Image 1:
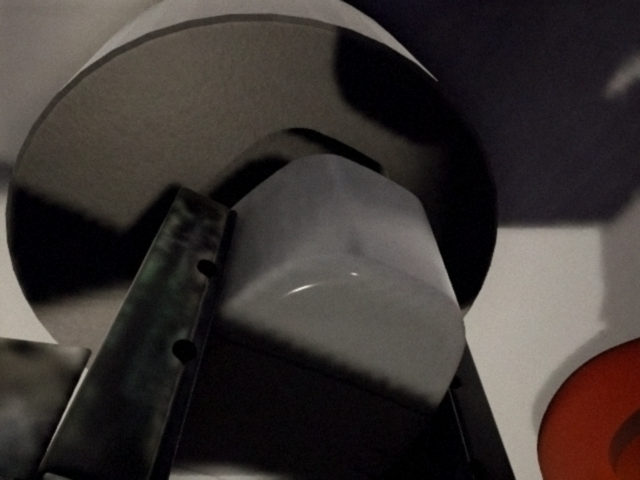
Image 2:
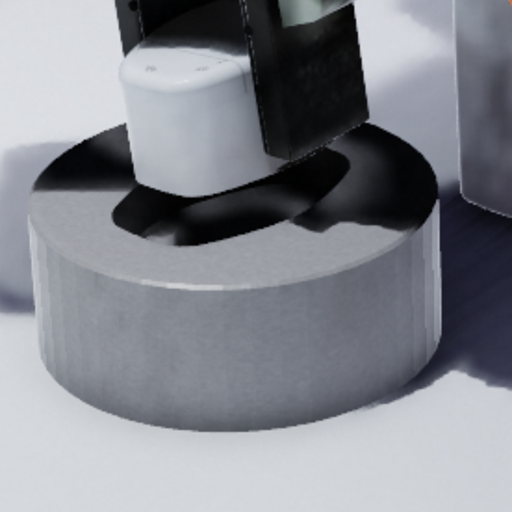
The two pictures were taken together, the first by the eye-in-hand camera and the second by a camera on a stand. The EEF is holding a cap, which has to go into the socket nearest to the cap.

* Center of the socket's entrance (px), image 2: (232, 189)
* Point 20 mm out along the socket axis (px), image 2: (226, 91)
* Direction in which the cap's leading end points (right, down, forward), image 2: [0.15, 0.92, 0.37]
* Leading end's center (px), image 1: (289, 298)
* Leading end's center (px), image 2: (248, 142)
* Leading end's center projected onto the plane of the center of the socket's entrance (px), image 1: (286, 260)
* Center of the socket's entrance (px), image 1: (266, 269)
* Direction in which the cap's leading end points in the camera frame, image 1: [-0.02, -0.55, 0.83]
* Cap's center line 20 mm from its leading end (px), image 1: (284, 414)
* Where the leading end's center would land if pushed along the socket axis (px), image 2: (250, 187)
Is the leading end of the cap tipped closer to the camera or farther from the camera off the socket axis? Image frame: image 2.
Closer
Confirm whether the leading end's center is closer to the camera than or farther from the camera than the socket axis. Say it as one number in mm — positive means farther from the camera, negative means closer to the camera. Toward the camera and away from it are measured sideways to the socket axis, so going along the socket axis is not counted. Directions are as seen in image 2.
0.7
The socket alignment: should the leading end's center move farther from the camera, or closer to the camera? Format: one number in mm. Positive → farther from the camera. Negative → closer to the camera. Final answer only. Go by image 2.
-0.7
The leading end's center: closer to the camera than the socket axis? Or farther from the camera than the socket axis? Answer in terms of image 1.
Closer
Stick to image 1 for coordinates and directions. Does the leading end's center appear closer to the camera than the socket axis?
Yes
